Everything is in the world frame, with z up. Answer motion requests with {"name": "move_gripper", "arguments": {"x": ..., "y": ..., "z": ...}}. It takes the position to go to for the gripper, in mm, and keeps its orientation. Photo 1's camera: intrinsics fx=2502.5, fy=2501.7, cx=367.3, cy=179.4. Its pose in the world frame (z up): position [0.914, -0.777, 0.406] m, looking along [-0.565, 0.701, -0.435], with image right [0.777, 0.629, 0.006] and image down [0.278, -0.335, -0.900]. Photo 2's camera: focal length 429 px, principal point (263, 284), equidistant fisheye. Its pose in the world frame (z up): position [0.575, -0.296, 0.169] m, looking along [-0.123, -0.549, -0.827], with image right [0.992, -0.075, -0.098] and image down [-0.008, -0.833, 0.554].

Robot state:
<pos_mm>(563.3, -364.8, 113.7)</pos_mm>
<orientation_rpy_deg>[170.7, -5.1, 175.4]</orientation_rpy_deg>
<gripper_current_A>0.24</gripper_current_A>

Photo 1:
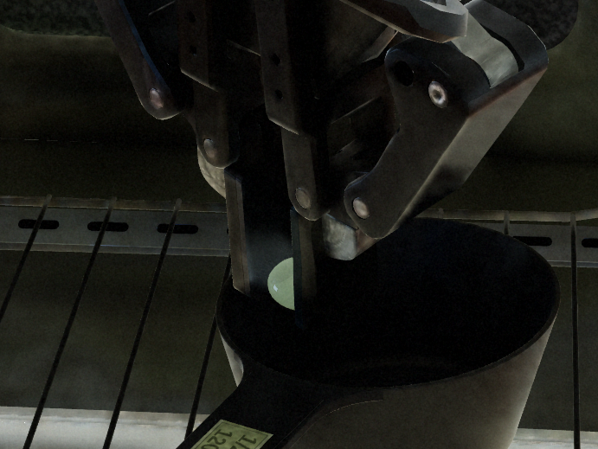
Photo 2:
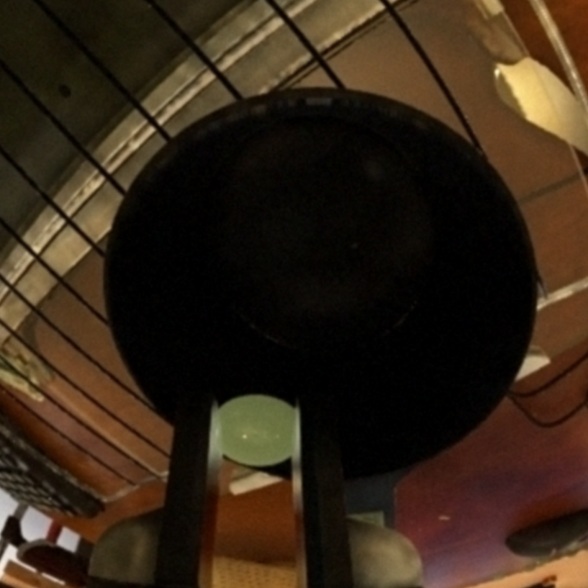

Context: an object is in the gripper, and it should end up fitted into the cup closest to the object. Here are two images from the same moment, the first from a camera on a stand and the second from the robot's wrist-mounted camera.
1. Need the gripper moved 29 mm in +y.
{"name": "move_gripper", "arguments": {"x": 563.3, "y": -335.8, "z": 113.7}}
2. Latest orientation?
[170.7, -5.1, 175.4]
